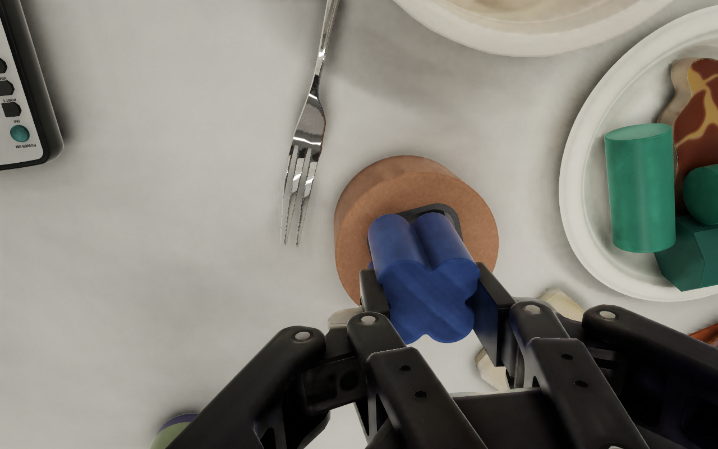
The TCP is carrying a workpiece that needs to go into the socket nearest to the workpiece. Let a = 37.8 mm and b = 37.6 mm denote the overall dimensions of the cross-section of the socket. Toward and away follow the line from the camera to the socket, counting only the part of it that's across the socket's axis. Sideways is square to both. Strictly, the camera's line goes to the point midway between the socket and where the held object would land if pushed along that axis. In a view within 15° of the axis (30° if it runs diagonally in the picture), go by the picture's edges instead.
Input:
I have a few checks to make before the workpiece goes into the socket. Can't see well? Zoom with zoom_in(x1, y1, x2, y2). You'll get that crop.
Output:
zoom_in(250, 170, 490, 410)
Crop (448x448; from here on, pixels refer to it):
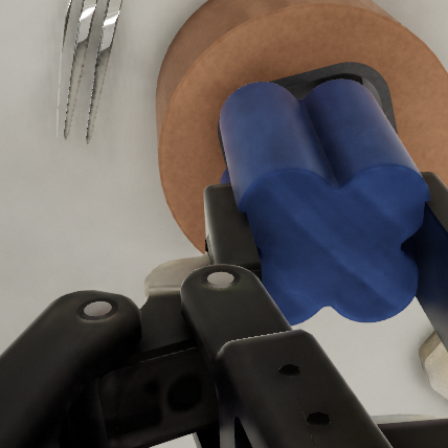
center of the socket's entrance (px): (313, 155)
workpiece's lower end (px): (296, 150)
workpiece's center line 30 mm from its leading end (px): (322, 223)
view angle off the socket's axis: 25°
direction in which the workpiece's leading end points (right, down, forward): [-0.08, -0.43, 0.90]
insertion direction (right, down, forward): [-0.07, -0.32, 0.94]
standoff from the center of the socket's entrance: 10.6 mm
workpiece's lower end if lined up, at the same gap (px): (322, 173)
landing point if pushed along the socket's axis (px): (288, 134)
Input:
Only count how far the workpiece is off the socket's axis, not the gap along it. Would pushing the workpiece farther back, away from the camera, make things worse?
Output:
No
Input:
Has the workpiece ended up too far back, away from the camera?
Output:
No
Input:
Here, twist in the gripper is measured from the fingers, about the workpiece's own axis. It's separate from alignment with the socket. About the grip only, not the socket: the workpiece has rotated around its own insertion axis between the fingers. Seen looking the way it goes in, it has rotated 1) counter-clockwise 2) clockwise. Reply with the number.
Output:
2
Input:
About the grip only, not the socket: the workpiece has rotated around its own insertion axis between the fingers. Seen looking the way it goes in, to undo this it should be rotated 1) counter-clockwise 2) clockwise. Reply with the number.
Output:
1
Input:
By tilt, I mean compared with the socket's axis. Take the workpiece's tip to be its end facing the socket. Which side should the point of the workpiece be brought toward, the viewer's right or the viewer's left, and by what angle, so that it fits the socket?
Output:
The viewer's left, 3°
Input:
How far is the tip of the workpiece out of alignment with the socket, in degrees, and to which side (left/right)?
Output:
3 degrees, right
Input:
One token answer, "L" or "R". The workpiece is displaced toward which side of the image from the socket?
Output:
L
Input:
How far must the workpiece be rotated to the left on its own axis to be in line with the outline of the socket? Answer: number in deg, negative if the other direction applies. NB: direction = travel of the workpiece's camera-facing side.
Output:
14
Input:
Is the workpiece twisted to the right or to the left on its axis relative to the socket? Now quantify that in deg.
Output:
right, 14°
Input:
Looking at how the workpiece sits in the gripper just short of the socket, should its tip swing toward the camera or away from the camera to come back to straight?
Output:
Its tip should swing 6° away from the camera.
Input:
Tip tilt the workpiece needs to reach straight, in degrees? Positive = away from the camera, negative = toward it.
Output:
+6°
